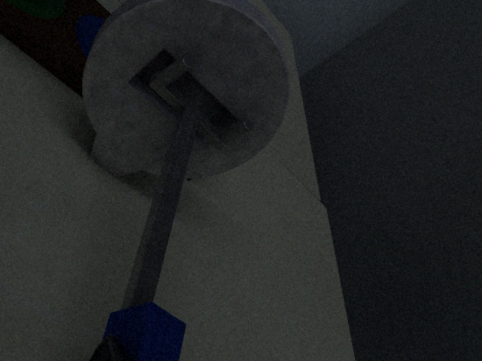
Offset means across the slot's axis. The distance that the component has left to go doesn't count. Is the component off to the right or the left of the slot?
It's off to the right.
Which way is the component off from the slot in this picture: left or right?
right
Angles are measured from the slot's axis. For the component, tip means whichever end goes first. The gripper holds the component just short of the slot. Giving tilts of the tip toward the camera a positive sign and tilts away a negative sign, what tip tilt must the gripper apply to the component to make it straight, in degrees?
-7°
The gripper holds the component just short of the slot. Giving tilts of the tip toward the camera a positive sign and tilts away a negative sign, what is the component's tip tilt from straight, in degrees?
+7°
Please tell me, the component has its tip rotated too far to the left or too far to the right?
Too far to the right.
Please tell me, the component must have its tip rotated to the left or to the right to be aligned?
To the left.
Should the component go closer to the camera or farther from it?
Farther
